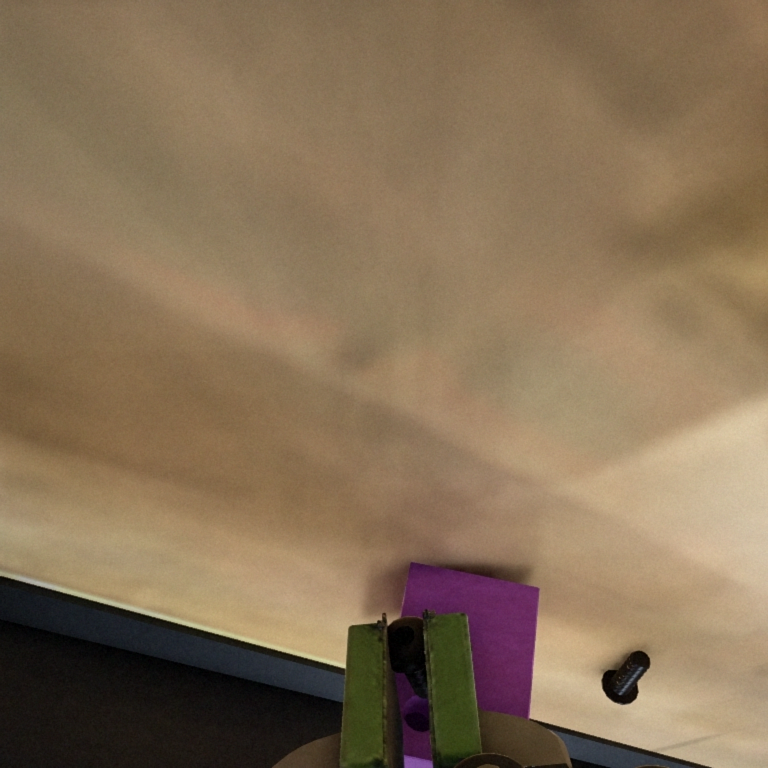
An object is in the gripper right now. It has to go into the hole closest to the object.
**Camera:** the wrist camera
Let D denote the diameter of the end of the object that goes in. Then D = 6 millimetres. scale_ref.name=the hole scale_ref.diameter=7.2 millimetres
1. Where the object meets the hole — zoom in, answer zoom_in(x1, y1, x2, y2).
zoom_in(360, 610, 500, 750)
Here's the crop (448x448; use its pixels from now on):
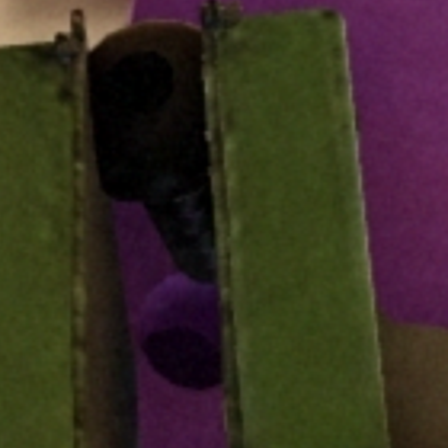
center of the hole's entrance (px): (195, 329)
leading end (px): (220, 244)
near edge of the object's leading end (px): (204, 291)
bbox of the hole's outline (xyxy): [138, 270, 253, 390]
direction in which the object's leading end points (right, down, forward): [0.26, 0.69, 0.67]
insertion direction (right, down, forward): [-0.07, 0.61, 0.79]
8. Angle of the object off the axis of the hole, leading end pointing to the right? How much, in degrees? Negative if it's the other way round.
+21
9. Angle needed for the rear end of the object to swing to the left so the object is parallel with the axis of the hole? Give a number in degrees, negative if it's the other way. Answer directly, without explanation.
-21
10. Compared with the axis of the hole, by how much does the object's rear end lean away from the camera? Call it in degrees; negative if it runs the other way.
+1
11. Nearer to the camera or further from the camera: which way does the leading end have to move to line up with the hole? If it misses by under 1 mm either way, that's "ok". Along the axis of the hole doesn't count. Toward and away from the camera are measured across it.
nearer
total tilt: 21 degrees
